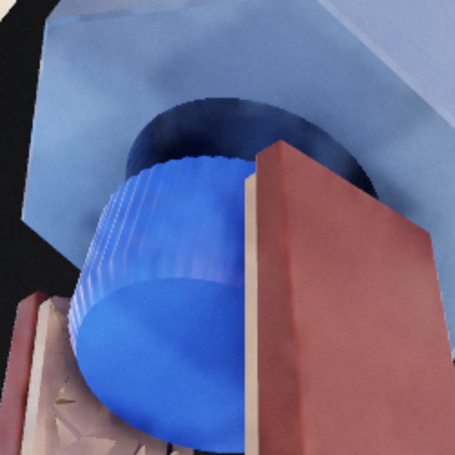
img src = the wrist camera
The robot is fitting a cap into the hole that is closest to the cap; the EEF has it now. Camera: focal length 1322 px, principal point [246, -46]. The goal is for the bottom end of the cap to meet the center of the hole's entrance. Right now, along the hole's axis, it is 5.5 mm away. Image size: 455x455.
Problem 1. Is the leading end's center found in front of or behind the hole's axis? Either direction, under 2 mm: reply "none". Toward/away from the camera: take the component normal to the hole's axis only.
Behind

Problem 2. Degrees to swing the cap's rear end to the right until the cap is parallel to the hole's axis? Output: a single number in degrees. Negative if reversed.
-8

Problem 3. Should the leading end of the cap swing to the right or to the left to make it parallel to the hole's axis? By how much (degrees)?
8° right
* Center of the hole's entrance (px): [251, 207]
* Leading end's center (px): [228, 256]
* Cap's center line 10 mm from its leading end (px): [212, 324]
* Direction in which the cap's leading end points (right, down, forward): [0.16, -0.55, 0.82]
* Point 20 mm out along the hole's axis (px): [196, 334]
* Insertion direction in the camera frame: [0.29, -0.50, 0.81]
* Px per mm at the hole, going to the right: 8.7
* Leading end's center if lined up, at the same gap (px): [237, 239]
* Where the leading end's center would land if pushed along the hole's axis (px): [242, 224]
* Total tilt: 8°
